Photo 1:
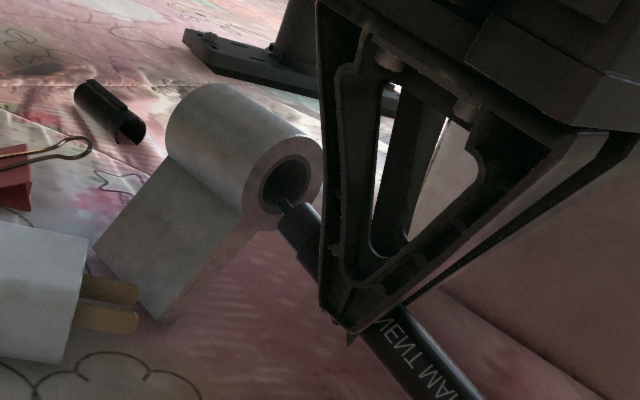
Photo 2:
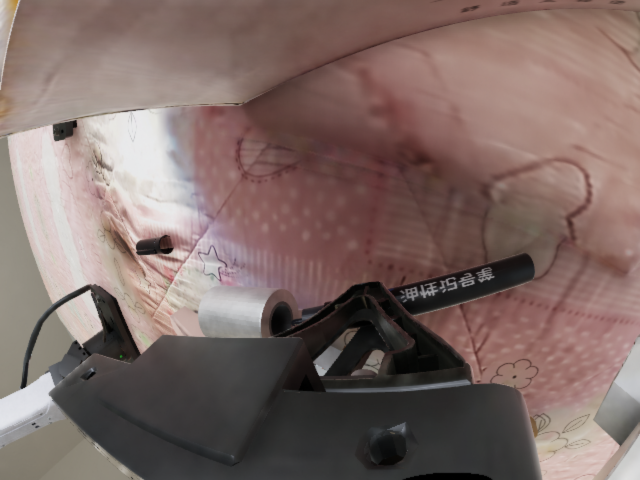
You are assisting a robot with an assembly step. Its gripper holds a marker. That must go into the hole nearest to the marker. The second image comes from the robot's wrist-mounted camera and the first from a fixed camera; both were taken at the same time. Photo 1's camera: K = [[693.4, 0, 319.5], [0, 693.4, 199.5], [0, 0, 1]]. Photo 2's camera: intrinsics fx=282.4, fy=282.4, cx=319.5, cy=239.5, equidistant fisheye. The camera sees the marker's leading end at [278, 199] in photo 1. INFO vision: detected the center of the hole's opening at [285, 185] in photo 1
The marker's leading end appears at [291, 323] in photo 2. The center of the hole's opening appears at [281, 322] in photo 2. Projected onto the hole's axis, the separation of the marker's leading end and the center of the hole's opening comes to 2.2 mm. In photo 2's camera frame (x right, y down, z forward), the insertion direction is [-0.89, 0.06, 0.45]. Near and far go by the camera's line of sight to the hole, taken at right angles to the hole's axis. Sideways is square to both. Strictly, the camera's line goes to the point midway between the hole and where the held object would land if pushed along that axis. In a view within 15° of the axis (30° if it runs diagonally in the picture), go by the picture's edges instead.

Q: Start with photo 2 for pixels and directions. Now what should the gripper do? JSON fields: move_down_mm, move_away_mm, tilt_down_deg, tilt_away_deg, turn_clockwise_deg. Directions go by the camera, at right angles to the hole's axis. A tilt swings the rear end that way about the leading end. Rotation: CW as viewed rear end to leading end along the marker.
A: {"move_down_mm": 0.0, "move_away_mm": -4.5, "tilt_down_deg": 14, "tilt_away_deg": -9, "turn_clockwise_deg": 0}
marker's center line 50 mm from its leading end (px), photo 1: [392, 334]
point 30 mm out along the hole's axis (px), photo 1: [356, 236]
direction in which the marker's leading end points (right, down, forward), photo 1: [-0.60, -0.68, 0.43]
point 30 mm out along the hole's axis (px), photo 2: [344, 328]
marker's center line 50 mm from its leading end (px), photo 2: [400, 302]
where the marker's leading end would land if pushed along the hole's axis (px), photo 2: [287, 323]
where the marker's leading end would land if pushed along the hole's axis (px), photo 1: [274, 195]
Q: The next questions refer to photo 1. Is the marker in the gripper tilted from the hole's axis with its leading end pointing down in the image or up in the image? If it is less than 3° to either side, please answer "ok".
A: up
